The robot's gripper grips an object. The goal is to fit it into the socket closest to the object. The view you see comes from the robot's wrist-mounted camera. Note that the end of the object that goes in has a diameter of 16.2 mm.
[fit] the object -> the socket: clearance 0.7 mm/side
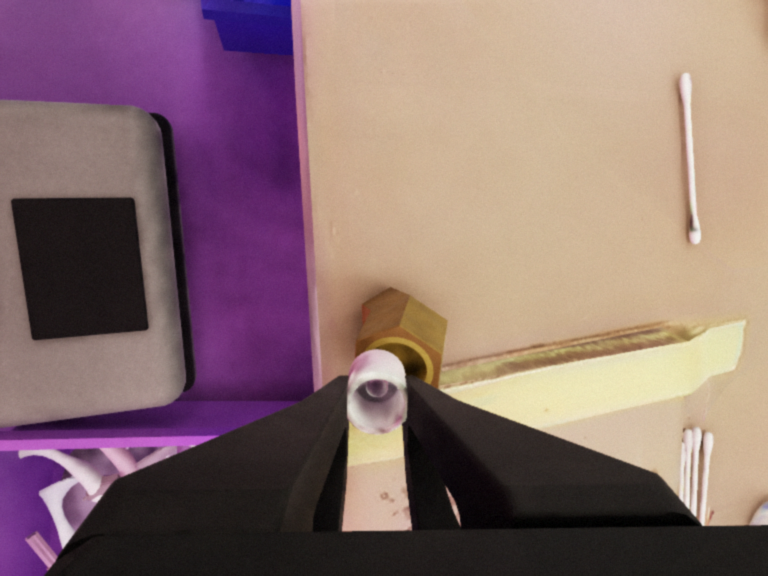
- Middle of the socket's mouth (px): (396, 369)
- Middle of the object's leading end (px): (376, 375)
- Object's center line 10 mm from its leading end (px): (377, 391)
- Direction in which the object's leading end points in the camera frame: [-0.02, -0.21, 0.98]
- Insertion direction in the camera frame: [0.20, -0.40, 0.89]
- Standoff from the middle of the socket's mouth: 4.4 mm
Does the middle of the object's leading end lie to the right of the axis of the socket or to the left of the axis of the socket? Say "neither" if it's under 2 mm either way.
Left
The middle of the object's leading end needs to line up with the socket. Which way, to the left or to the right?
Right
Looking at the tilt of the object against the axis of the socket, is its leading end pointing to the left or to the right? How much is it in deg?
Left, 9°
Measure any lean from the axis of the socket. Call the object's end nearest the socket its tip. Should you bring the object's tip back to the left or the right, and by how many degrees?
The right, 9°
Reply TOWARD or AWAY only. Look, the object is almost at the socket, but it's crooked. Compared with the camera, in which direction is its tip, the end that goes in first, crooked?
AWAY
